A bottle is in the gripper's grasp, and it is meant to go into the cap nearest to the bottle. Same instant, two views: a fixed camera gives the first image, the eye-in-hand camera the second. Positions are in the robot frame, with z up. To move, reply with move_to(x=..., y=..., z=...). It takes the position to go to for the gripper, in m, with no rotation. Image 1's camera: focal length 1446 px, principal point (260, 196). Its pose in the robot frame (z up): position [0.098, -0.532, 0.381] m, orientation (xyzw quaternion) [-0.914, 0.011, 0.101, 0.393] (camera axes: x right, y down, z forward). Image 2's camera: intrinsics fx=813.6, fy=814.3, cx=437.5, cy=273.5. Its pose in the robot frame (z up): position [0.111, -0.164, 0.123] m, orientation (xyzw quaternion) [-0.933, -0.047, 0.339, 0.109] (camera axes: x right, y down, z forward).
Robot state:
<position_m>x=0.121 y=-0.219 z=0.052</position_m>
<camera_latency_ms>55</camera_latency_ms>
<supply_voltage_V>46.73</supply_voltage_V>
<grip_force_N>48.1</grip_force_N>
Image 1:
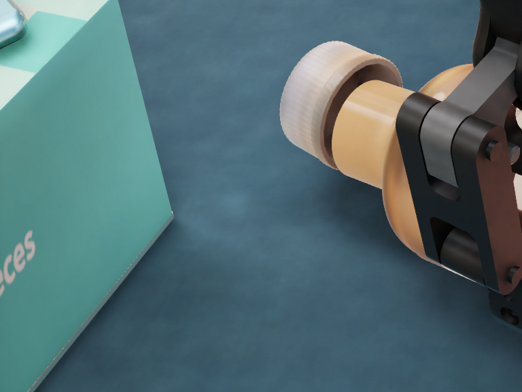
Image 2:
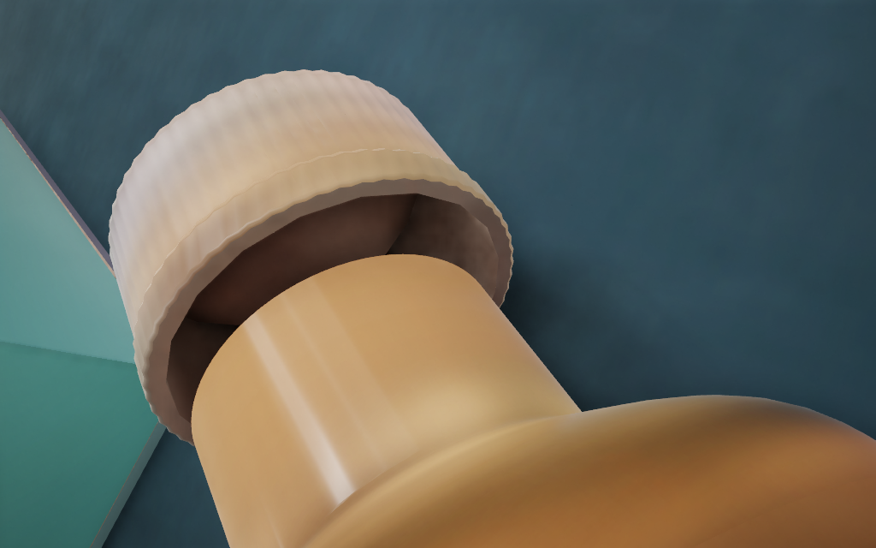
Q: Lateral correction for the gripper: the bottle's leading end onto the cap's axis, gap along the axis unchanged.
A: move_to(x=0.123, y=-0.217, z=0.054)
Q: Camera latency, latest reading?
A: 55 ms
